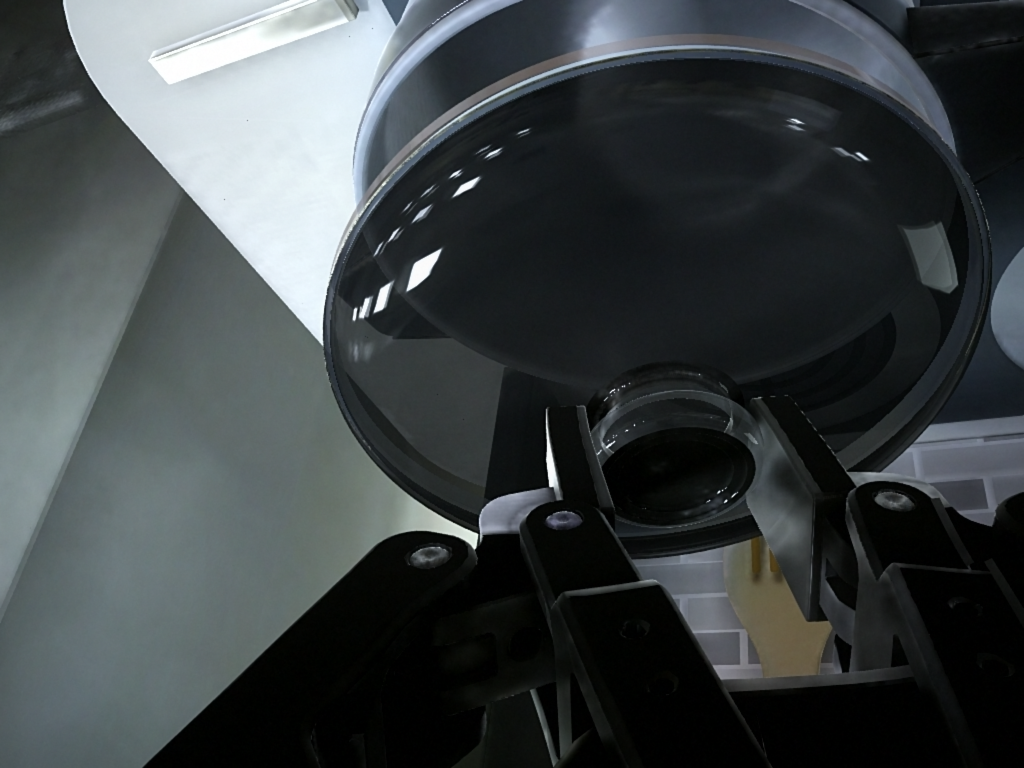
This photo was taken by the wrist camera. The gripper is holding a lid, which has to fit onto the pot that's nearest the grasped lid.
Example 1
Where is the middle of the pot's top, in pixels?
(641, 232)
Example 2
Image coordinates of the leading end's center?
(647, 336)
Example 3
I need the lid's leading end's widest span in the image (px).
661 px
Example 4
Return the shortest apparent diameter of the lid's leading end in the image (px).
478 px
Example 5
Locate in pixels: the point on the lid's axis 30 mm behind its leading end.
(671, 455)
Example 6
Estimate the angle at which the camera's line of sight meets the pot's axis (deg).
47°
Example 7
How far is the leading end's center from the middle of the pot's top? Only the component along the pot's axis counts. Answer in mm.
28.4 mm
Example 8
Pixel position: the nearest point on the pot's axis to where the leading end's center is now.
(636, 339)
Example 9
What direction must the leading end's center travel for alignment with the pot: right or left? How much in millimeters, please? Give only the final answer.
Left, 2.2 mm
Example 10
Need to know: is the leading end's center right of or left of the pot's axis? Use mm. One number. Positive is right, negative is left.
2.2
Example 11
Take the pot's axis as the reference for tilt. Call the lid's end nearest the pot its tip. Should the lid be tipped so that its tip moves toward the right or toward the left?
Its tip should move toward the right.
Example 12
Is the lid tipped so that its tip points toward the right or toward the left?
Its tip points toward the left.
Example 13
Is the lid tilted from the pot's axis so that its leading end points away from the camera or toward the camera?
Away
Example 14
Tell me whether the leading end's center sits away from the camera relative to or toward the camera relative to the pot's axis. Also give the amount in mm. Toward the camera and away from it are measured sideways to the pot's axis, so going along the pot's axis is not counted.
Toward, 0.8 mm
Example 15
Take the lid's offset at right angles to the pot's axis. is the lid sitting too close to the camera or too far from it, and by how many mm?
too close to the camera, 0.8 mm
